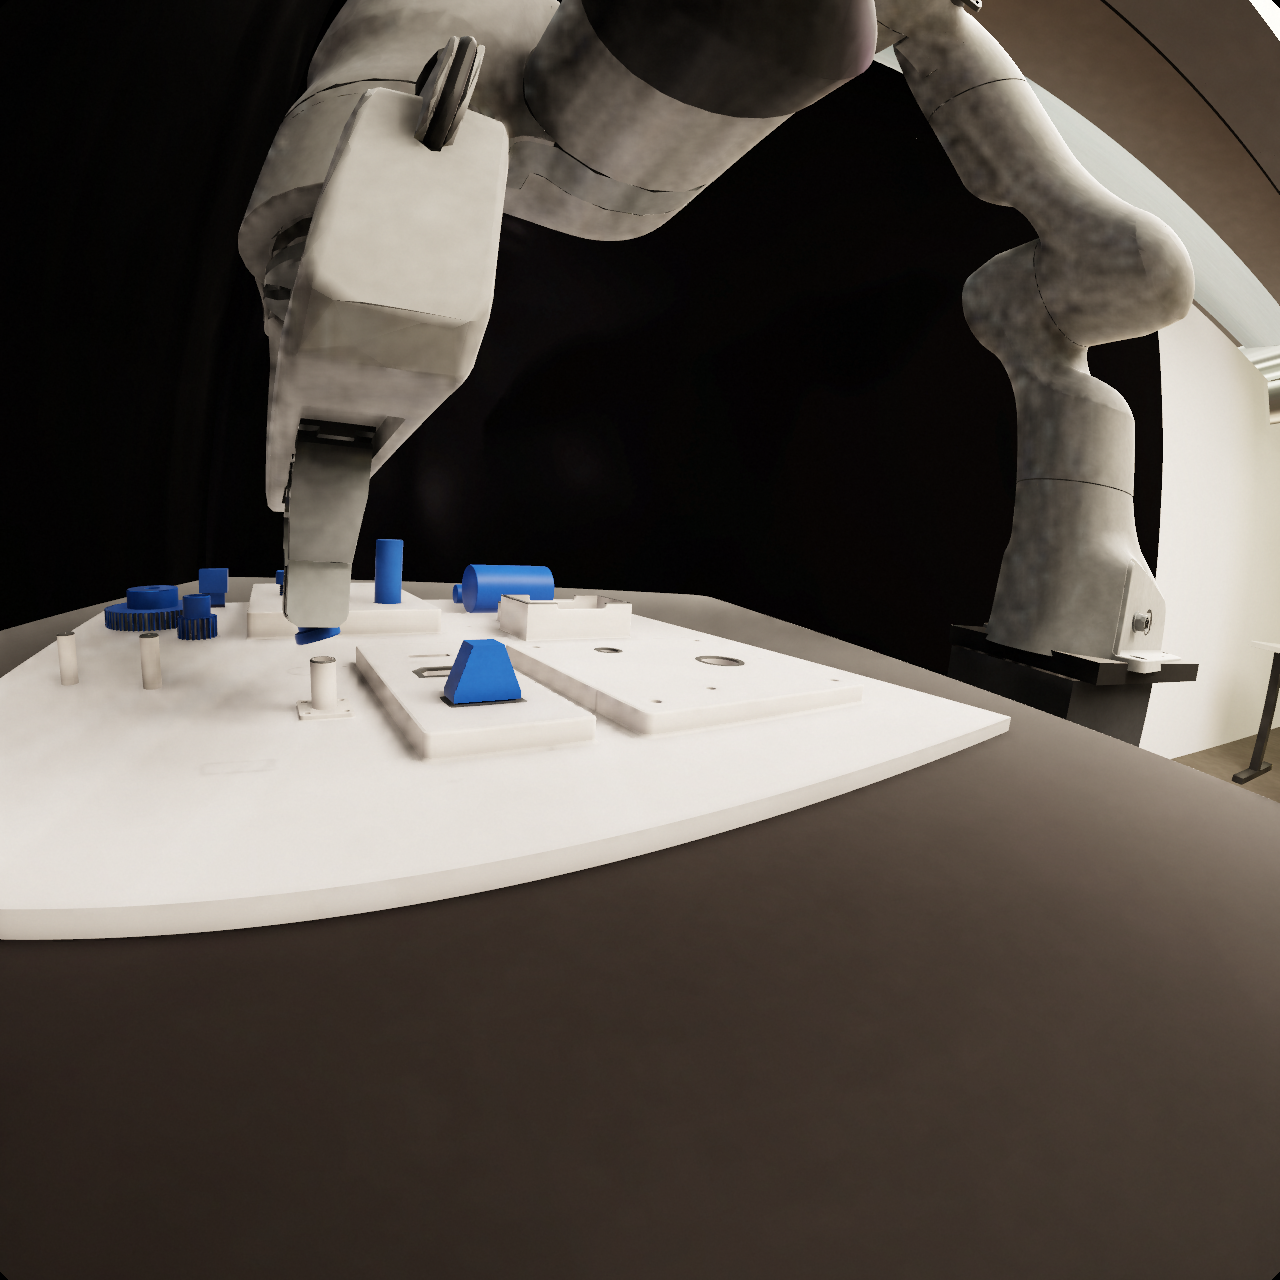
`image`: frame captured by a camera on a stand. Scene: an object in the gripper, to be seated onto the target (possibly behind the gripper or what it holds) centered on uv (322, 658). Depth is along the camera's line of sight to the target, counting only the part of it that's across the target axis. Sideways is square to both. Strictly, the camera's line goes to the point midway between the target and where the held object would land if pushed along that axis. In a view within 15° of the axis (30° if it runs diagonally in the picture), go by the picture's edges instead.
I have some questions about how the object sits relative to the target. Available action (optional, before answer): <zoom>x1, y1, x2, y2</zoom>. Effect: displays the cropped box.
<zoom>240, 600, 340, 700</zoom>
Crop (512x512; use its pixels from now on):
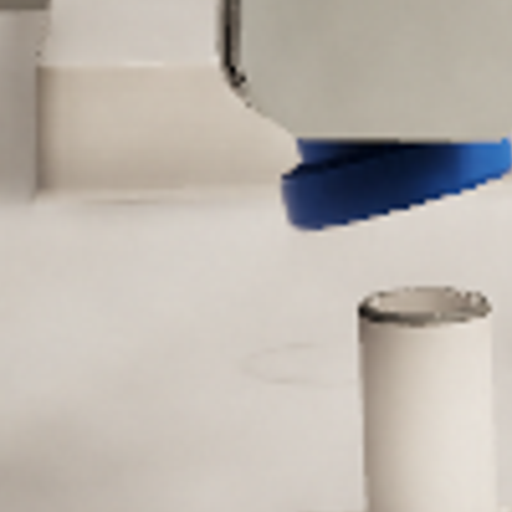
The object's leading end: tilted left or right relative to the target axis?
right
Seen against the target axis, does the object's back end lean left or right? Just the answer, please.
left
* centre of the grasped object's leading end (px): (404,200)
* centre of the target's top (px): (423,301)
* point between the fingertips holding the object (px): (365,148)
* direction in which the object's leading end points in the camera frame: [0.19, 0.96, 0.20]
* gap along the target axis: 6.3 mm
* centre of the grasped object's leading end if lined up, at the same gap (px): (421,197)
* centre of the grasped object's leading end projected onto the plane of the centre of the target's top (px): (406,305)
